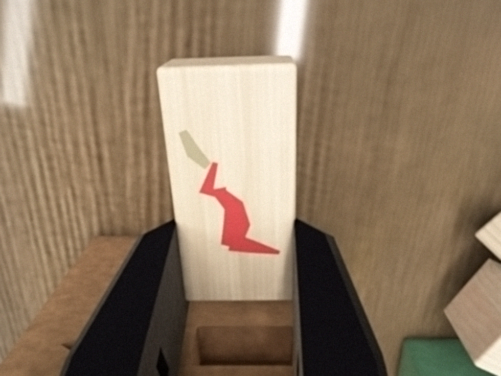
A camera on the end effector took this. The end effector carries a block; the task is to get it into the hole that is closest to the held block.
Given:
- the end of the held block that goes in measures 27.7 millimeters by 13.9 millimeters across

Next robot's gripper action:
Shift the block 1.9 mm nearer to the camera. Then push it straight in.
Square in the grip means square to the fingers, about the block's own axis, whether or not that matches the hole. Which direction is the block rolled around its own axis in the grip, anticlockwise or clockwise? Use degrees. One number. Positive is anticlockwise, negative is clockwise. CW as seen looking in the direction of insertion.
1
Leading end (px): [241, 284]
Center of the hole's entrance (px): [244, 344]
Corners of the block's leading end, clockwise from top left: [193, 270], [291, 268], [294, 301], [184, 302]
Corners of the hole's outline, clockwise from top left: [197, 325], [293, 325], [297, 365], [189, 365]
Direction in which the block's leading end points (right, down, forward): [0.04, 0.91, 0.41]
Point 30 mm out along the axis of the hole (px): [240, 253]
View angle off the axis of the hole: 46°
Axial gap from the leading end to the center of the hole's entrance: 18.9 mm
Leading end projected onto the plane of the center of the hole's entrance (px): [243, 339]
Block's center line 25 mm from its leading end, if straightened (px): [237, 199]
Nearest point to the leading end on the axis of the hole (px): [242, 289]
